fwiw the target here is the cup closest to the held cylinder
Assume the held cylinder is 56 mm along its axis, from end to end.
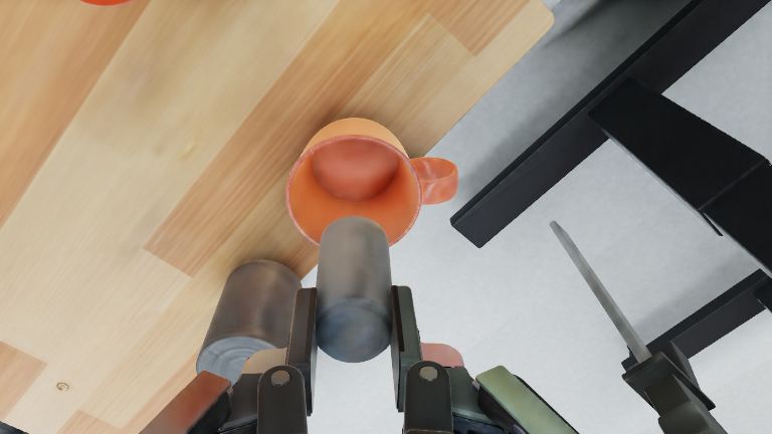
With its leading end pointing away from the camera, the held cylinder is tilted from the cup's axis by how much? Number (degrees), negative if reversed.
-1

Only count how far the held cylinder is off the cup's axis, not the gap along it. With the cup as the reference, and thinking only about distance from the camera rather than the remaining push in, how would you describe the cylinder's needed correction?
Closer to the camera

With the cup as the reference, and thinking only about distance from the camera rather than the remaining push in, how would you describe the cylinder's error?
Further from the camera than the target

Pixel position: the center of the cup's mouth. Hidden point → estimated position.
(354, 199)

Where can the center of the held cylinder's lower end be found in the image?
(354, 244)

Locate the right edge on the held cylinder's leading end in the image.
(388, 244)

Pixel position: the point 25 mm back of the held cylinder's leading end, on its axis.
(354, 281)

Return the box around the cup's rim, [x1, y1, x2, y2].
[290, 139, 417, 252]

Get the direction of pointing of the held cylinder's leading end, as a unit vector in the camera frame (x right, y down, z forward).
[-0.05, -0.51, 0.86]

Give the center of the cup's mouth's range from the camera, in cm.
23.0 cm

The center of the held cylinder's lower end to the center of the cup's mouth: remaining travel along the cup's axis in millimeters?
16.2 mm

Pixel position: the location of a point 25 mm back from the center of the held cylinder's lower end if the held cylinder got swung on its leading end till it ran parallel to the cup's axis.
(353, 280)

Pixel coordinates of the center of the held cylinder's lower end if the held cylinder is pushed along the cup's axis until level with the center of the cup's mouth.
(354, 224)
